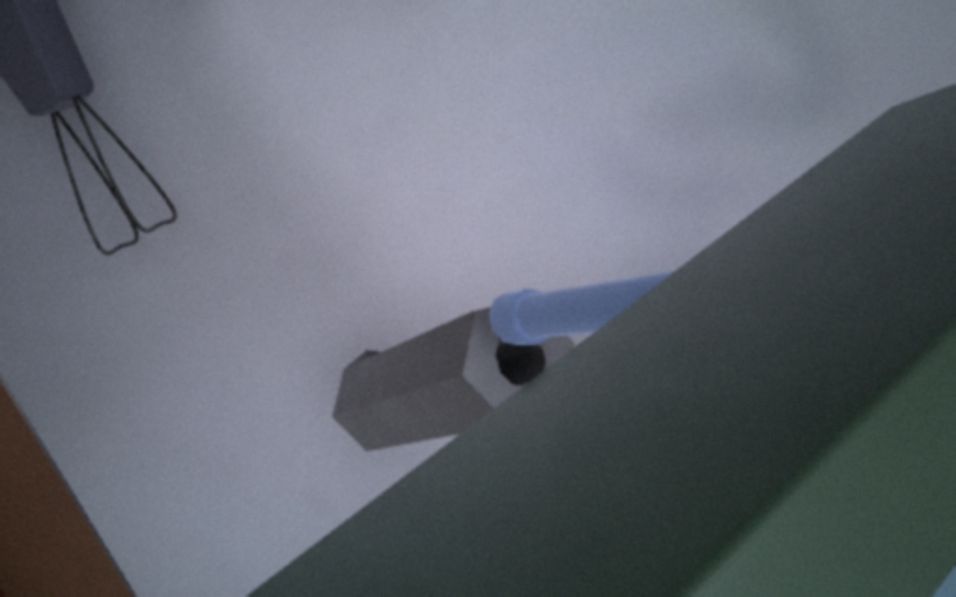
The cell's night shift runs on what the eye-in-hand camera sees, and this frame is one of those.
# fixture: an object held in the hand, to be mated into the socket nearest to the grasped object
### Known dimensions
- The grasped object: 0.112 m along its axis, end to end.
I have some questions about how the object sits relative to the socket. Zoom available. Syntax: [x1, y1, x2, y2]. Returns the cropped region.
[360, 190, 630, 460]
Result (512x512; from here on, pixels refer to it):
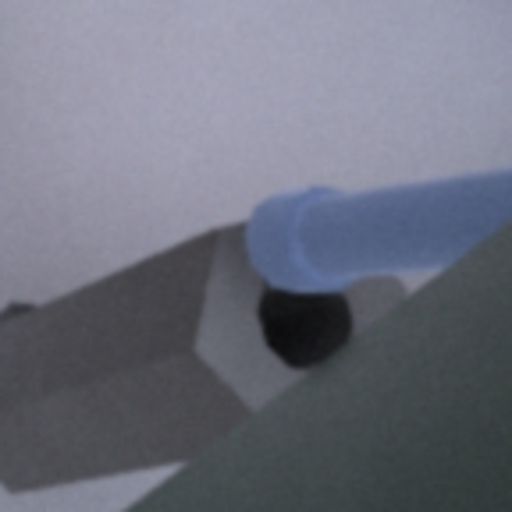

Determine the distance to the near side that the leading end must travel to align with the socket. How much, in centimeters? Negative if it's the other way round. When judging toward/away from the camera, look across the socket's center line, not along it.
-0.16

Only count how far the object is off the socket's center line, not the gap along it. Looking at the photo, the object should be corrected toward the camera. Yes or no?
No

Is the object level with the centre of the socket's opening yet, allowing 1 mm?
no

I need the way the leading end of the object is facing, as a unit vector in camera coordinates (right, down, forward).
[-0.36, 0.07, 0.93]

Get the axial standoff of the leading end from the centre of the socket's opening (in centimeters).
0.42 cm

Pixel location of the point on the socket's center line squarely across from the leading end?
x=330, y=311

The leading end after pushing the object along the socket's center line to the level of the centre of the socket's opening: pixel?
x=260, y=253

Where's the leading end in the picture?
x=285, y=243

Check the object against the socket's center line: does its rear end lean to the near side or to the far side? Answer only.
near side

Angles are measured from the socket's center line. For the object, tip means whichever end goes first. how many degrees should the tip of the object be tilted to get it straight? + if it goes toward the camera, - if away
+6°

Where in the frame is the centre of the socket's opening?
x=304, y=319

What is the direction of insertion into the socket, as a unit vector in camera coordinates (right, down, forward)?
[-0.42, 0.20, 0.89]

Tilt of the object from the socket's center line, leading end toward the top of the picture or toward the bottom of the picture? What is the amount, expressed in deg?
up, 6 degrees

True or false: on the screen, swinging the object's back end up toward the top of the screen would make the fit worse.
False
